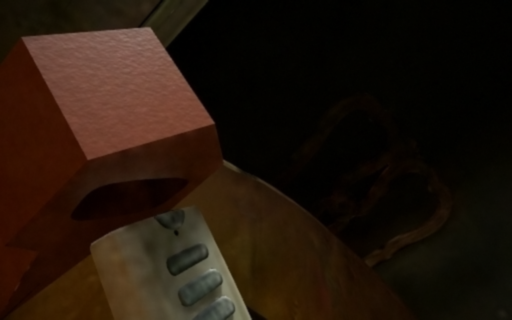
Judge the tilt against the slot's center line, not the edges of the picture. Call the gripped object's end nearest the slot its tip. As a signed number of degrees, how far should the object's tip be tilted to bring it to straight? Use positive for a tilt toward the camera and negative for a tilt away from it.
-10.5°

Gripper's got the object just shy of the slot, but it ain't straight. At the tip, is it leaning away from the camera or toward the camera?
Toward

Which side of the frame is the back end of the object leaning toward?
Left
